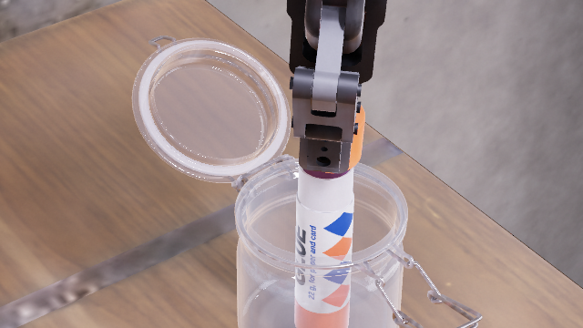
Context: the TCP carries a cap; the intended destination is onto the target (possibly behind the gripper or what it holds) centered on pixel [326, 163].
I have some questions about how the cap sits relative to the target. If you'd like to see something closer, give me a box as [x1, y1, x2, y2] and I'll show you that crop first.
[270, 60, 390, 180]
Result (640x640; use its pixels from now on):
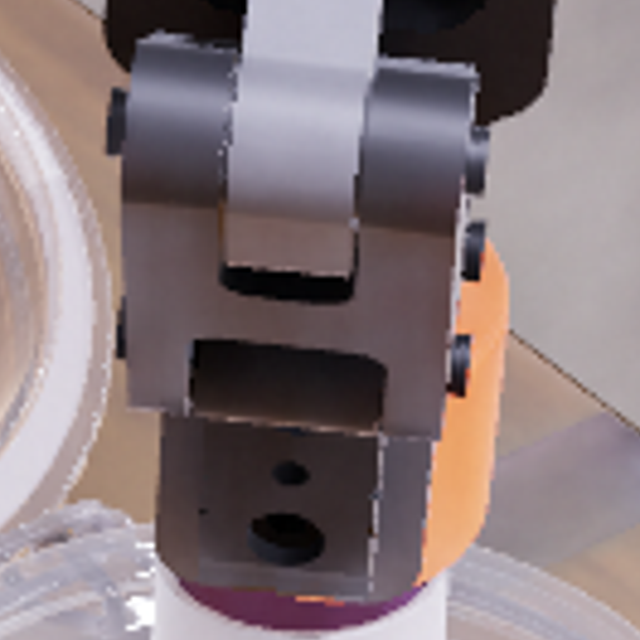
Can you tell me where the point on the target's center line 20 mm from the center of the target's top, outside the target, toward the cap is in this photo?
x=306, y=357
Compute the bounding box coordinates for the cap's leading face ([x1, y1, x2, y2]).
[167, 363, 488, 603]
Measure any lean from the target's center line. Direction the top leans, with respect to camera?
Toward the camera.
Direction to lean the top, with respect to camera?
Away from the camera.
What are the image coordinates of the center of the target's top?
x=301, y=549
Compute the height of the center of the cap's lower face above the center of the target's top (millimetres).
7.4 mm
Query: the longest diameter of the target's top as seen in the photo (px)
293 px
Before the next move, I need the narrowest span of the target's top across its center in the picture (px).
175 px
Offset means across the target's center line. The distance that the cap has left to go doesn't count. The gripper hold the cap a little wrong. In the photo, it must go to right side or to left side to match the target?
Left side
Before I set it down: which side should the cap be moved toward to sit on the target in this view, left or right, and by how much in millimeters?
Left, 2.1 millimeters
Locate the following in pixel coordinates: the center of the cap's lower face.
x=327, y=482
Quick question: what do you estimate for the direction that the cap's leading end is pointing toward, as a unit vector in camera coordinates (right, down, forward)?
[-0.05, 0.66, 0.75]
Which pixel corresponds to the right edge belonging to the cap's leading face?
x=488, y=492
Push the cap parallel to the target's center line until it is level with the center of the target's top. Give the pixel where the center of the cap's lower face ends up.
x=325, y=552
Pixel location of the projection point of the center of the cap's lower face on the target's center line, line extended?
x=303, y=479
